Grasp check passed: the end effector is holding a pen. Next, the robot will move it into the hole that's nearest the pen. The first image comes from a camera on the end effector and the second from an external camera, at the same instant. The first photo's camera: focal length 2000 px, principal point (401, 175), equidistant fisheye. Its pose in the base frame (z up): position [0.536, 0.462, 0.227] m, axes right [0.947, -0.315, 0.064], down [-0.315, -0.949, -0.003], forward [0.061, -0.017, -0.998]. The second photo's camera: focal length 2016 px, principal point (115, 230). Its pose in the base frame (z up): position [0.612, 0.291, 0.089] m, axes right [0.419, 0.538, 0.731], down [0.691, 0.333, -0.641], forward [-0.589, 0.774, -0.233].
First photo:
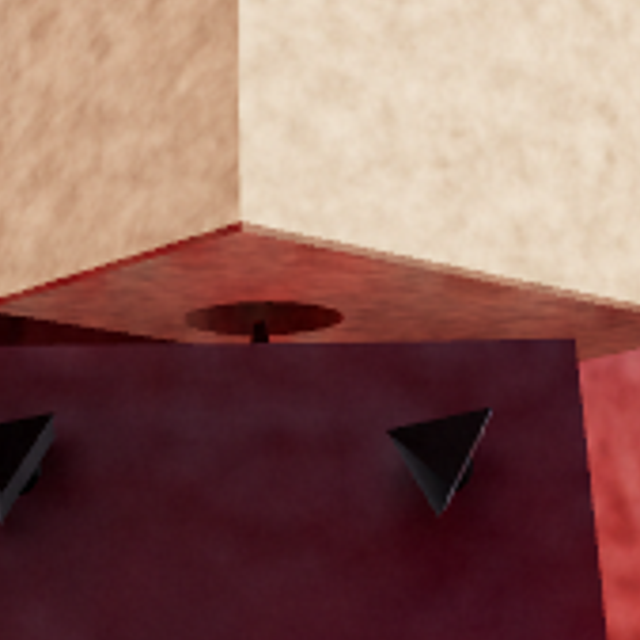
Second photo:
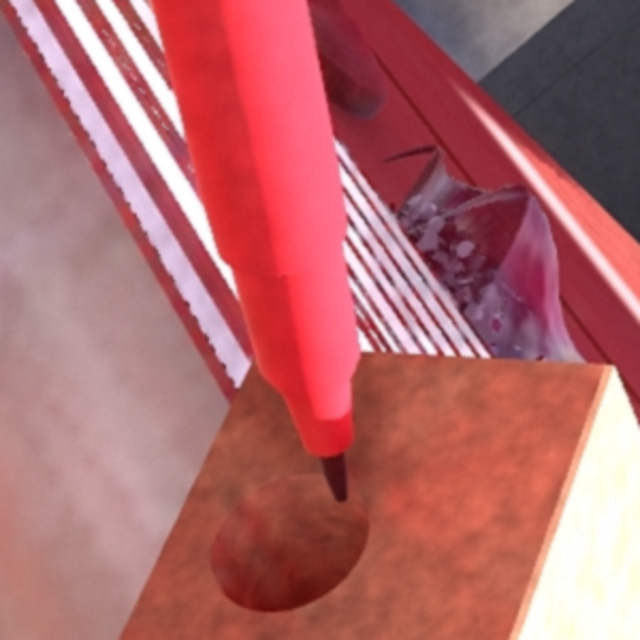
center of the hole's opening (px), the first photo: (262, 319)
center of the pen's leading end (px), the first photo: (260, 318)
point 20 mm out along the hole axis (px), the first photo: (265, 533)
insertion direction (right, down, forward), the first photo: [-0.03, -0.96, 0.28]
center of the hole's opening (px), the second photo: (289, 541)
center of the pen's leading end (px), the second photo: (342, 501)
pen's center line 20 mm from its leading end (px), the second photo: (305, 338)
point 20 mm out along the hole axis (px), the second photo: (203, 401)
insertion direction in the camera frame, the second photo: [0.41, 0.68, 0.60]
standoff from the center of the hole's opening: 1.2 mm
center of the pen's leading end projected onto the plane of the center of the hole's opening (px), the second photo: (346, 509)
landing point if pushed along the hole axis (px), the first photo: (259, 305)

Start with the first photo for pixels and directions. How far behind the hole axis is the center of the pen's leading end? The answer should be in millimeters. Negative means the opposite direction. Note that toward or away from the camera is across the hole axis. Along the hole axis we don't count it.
-6.0

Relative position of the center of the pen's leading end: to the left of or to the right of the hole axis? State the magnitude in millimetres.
0.2 mm left

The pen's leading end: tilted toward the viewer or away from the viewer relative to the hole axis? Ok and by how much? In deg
12° away

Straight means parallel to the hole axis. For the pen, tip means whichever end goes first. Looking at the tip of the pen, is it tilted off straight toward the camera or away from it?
Away

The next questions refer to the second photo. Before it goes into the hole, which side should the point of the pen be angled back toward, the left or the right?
It should be angled back toward the right.
